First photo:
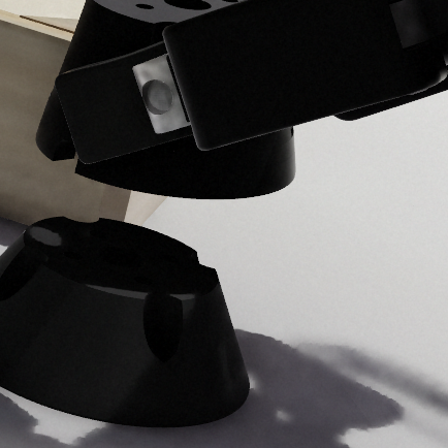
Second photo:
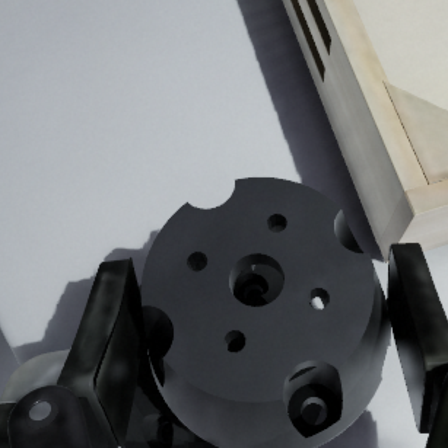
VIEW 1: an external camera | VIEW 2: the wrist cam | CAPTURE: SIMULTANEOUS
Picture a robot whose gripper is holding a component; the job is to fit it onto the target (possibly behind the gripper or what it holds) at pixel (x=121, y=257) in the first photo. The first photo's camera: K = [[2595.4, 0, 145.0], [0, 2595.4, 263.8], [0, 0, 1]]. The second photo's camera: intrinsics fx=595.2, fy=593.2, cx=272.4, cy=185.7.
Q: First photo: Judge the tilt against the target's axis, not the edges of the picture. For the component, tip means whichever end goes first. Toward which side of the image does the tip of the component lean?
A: Right
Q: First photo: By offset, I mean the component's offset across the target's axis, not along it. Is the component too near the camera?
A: No
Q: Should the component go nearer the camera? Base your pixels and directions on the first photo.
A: Yes
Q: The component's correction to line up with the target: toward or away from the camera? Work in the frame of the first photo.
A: Toward
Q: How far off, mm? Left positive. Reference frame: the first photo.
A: -4.4 mm
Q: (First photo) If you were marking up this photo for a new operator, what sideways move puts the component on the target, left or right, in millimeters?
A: Left, 4.4 mm
